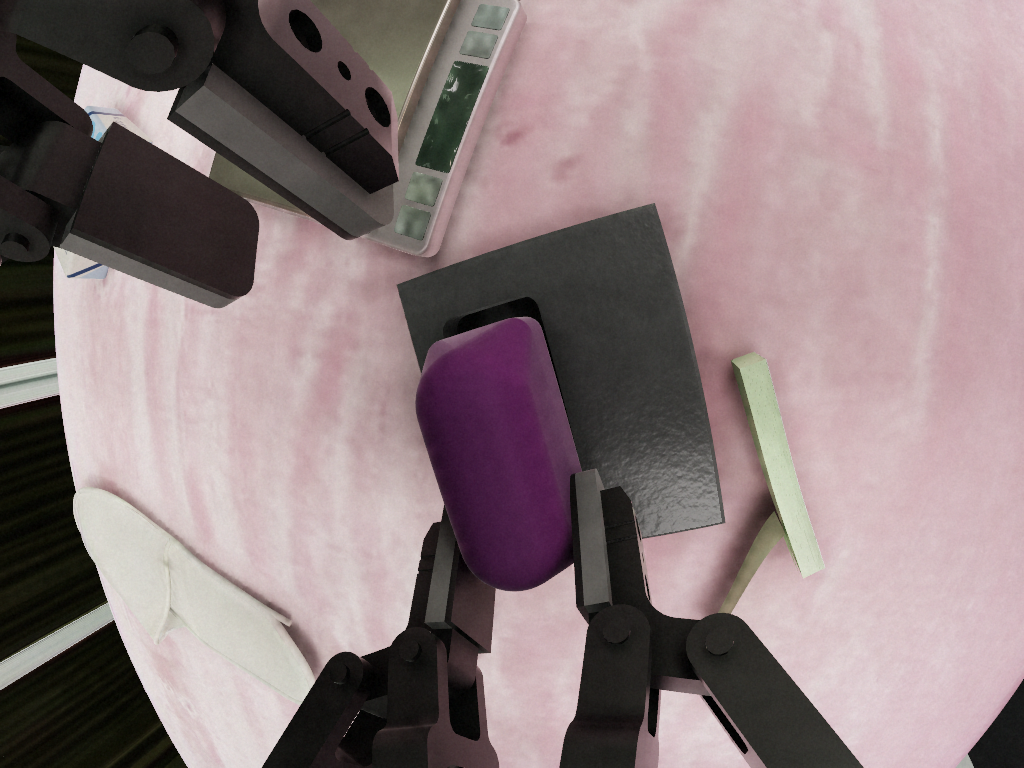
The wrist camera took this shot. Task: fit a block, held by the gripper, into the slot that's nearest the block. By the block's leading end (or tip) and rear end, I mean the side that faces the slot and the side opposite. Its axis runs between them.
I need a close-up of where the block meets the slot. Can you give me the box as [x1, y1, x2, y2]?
[220, 160, 670, 610]
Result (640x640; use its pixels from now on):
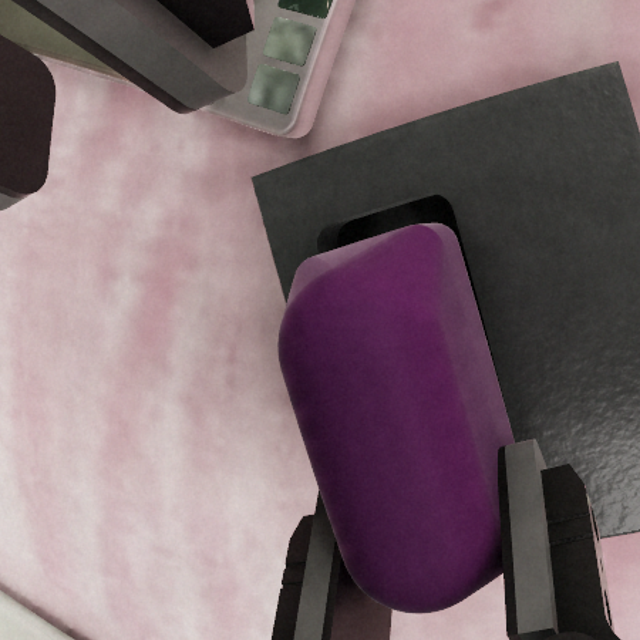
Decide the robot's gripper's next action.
Swing the block's rear end 3° left, pivoting on its leading end. Move the block 4.4 mm left and 3.7 mm up in the image. Then slide it straight in.
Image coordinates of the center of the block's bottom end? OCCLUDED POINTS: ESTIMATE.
(430, 393)
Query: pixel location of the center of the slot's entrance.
(420, 364)
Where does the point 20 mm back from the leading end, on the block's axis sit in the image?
(407, 423)
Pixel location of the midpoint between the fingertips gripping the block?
(441, 518)
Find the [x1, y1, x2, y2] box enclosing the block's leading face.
[320, 216, 537, 547]
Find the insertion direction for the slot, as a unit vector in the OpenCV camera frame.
[0.28, -0.18, 0.94]
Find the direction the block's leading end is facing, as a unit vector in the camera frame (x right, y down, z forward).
[0.22, -0.15, 0.96]
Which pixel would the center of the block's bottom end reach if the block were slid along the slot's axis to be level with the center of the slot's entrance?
(440, 382)
